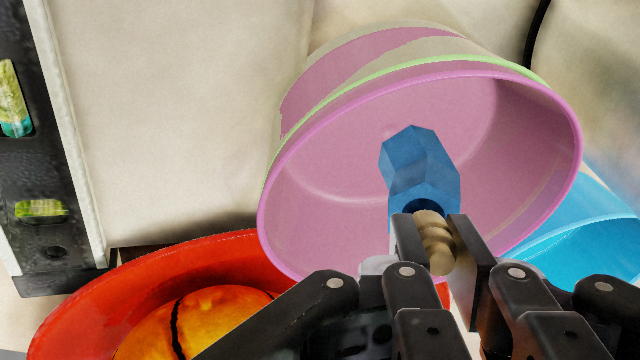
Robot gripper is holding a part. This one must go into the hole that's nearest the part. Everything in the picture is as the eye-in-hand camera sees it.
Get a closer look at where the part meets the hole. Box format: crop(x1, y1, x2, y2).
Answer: crop(340, 140, 500, 300)
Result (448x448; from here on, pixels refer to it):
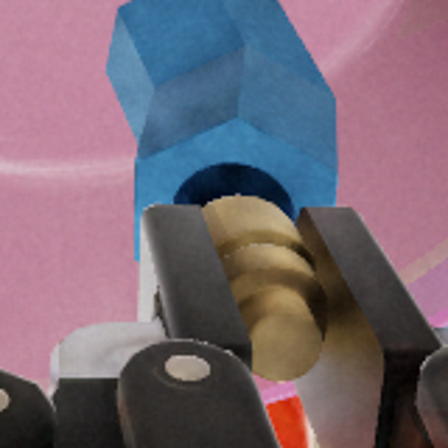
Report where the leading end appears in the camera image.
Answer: [235, 253]
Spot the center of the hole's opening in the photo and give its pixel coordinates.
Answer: [232, 220]
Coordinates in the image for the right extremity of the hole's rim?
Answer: [296, 227]
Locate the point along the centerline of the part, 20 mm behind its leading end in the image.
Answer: [273, 328]
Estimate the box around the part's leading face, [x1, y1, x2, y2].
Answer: [172, 193, 298, 310]
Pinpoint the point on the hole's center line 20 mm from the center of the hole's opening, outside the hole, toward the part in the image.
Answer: [223, 297]
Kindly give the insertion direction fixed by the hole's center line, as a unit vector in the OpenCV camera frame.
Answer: [0.24, -0.39, 0.89]
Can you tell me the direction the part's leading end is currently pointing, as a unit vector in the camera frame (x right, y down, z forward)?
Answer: [-0.01, -0.31, 0.95]
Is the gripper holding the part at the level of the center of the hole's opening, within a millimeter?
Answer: No
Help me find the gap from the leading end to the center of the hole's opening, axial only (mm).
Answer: 14.3 mm
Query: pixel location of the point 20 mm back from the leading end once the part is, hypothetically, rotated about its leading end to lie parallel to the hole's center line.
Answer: [226, 341]
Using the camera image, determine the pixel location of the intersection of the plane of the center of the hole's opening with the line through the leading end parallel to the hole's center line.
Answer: [241, 200]
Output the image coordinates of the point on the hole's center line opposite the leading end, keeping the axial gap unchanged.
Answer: [226, 273]
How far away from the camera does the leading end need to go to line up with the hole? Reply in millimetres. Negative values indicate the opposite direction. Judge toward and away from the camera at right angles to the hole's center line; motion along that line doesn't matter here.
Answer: +3.0
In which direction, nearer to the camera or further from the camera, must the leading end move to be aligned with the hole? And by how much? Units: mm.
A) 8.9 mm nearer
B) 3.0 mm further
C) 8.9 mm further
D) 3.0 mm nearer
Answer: B
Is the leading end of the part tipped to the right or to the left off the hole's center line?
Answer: Left
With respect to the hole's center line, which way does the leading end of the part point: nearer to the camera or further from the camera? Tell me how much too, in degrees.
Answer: Further, 6.1°
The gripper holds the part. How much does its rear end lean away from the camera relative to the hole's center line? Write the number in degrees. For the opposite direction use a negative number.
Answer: -6.1
